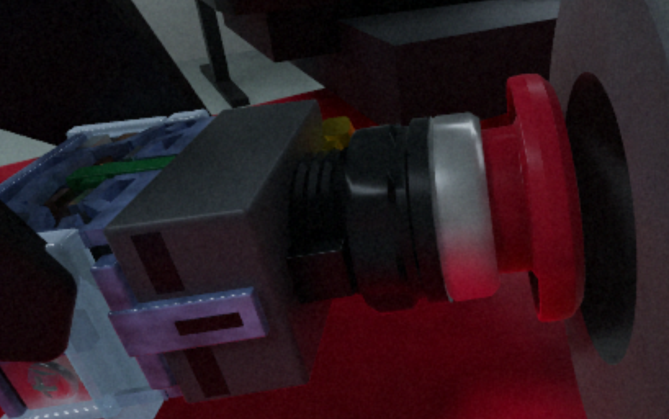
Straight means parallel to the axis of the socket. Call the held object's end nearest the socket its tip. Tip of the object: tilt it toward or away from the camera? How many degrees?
Away, 3°
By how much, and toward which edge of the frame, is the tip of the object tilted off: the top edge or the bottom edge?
4° toward the top edge
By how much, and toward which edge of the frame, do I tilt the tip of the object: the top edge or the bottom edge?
4° toward the bottom edge
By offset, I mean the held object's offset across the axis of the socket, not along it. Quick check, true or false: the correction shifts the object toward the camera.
True
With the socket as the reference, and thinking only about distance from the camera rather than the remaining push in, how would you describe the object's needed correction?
Closer to the camera
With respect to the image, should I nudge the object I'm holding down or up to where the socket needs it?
down
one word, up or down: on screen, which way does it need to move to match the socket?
down
